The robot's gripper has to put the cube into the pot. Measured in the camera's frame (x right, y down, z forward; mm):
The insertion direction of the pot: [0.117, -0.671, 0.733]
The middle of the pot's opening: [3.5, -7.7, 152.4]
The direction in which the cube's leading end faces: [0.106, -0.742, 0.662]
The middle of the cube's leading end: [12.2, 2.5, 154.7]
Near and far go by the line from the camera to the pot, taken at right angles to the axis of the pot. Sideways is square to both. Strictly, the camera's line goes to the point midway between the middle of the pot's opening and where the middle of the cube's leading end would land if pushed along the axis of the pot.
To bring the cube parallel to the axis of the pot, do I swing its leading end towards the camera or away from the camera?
Away
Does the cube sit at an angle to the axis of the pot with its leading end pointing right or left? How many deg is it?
1 deg left
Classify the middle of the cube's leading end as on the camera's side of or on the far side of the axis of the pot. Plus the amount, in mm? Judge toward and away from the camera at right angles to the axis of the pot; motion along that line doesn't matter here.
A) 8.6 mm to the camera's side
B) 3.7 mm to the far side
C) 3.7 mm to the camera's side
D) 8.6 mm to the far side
D
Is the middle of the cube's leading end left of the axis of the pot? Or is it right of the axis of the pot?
Right
